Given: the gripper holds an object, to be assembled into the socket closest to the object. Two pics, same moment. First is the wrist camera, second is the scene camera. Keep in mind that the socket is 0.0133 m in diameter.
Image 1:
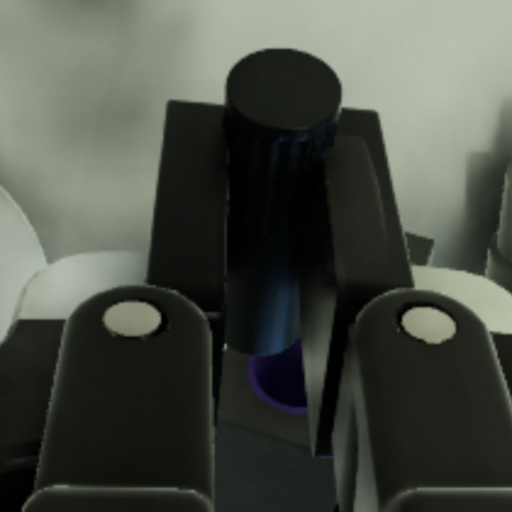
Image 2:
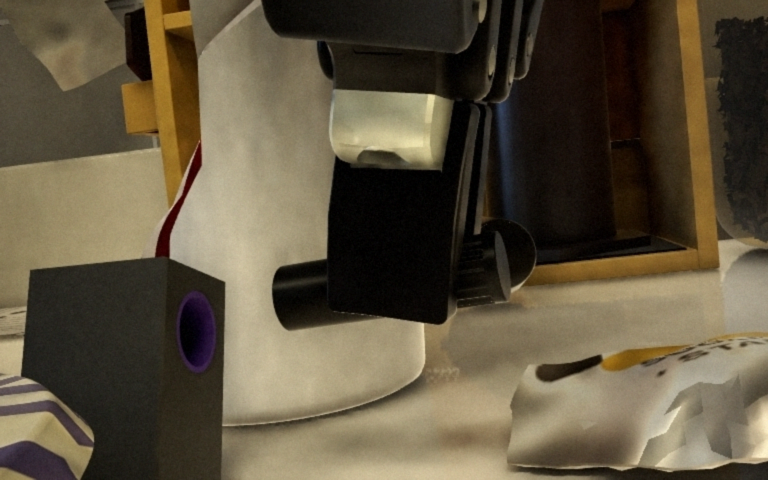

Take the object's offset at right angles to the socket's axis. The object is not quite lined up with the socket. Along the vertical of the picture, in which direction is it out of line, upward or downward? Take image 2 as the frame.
Upward
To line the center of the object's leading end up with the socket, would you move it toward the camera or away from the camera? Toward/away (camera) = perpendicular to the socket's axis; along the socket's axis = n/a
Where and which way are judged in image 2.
toward
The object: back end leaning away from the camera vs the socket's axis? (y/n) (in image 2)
no
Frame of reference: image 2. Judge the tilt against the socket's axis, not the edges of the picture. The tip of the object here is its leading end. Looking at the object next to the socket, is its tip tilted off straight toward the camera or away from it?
Its tip is tilted off away from the camera.
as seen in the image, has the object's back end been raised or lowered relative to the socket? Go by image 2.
it's been raised.
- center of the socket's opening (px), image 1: [300, 367]
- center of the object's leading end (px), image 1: [258, 315]
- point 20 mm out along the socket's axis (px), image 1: [306, 274]
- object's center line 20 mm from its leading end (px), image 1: [269, 217]
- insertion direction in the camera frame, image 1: [-0.05, 0.78, 0.63]
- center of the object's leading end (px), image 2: [286, 298]
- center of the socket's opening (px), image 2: [197, 331]
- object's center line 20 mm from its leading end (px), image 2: [385, 283]
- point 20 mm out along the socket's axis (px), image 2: [296, 324]
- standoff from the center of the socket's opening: 16.3 mm
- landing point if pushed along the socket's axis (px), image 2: [209, 305]
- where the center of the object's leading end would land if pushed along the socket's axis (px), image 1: [256, 390]
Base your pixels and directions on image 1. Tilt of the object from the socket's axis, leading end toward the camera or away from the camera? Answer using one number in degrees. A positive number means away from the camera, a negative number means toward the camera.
3.9
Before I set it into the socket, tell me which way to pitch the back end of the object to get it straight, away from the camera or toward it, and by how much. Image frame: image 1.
Away from the camera by 3.9°
